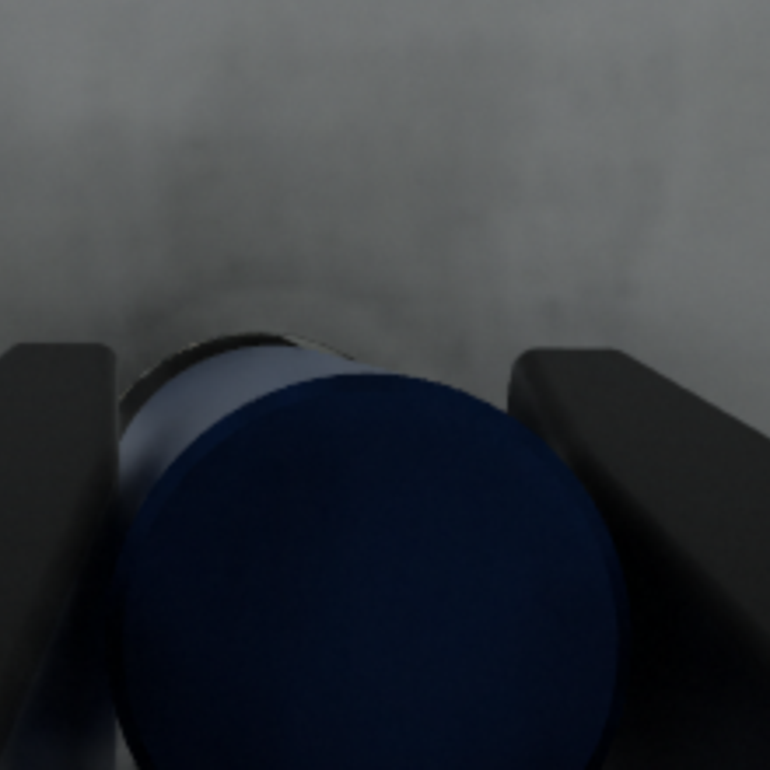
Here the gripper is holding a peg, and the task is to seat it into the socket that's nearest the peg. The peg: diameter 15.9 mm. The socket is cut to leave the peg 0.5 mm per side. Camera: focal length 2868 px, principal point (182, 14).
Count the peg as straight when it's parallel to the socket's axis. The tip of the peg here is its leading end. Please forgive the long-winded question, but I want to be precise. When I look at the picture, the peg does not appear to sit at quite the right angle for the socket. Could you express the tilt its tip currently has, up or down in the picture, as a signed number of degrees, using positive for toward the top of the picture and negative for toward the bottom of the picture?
-2°
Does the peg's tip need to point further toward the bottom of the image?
No
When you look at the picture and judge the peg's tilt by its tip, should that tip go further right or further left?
The tip should go further left.
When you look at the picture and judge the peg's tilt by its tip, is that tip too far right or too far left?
The tip is too far right.
